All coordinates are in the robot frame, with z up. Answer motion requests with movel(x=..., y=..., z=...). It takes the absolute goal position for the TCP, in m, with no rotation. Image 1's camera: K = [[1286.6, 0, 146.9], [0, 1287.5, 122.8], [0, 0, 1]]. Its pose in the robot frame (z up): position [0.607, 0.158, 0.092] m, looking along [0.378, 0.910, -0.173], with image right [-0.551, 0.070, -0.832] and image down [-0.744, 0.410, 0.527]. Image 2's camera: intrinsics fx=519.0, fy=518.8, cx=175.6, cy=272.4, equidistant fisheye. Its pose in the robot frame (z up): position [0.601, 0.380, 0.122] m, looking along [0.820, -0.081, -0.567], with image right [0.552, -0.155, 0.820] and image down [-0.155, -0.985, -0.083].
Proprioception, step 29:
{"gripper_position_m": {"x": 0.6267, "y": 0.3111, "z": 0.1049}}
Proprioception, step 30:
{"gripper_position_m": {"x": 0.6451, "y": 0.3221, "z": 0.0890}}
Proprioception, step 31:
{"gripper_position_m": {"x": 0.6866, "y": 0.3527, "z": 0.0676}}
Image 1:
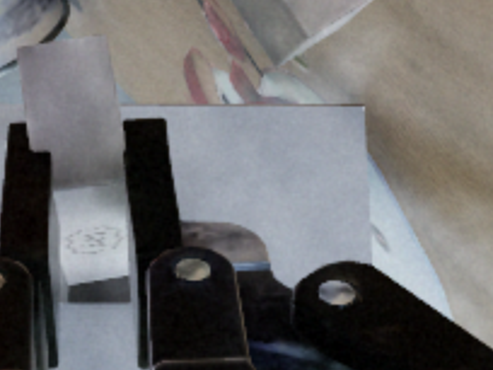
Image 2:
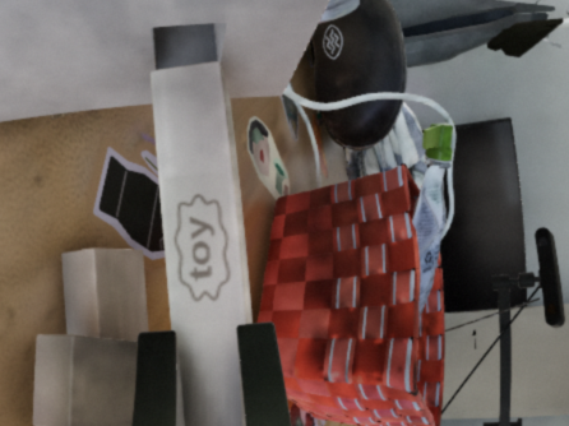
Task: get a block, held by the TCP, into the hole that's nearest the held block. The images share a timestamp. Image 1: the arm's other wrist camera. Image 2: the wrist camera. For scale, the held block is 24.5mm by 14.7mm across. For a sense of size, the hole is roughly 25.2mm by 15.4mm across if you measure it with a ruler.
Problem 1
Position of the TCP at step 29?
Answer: {"x": 0.6267, "y": 0.3111, "z": 0.1049}

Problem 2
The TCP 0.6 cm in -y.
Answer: movel(x=0.6866, y=0.3467, z=0.0676)
